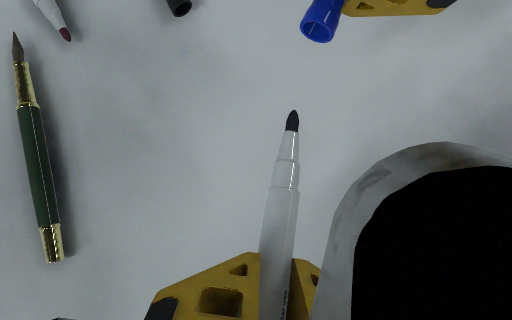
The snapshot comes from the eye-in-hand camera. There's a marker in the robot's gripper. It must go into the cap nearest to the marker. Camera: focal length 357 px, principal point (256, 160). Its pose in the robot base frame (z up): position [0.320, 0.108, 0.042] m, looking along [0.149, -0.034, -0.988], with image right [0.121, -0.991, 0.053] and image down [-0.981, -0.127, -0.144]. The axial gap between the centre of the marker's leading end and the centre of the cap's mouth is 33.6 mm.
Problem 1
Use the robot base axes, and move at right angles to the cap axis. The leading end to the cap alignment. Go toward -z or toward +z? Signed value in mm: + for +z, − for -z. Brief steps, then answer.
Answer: Move to the right ≈ -4.6 mm, along [-0.30, -0.96, 0.01]
Move away from the viewer ≈ 2.6 mm, along [-0.04, 0.00, -1.00]
z: -4.6 × 0.01 + 2.6 × -1.0 = -2.6 mm
Answer: -2.6
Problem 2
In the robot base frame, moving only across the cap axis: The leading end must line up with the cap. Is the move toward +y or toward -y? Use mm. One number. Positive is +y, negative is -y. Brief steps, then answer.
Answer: Move to the right ≈ -4.6 mm, along [-0.30, -0.96, 0.01]
Move away from the viewer ≈ 2.6 mm, along [-0.04, 0.00, -1.00]
y: -4.6 × -0.96 + 2.6 × 0.0 = 4.4 mm
Answer: 4.4
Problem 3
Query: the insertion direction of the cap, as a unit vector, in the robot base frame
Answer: [0.95, -0.30, -0.04]
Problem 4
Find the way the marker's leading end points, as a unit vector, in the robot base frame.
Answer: [1.00, -0.03, -0.06]
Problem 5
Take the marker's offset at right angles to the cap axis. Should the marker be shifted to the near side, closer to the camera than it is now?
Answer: No
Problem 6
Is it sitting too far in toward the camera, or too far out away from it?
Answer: Too far in toward the camera
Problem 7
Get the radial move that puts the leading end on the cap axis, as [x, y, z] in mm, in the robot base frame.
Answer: [1.2, 4.4, -2.6]
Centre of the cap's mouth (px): (316, 31)
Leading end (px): (294, 110)
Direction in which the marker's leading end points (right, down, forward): [0.15, -0.97, 0.21]
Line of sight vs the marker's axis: 69°
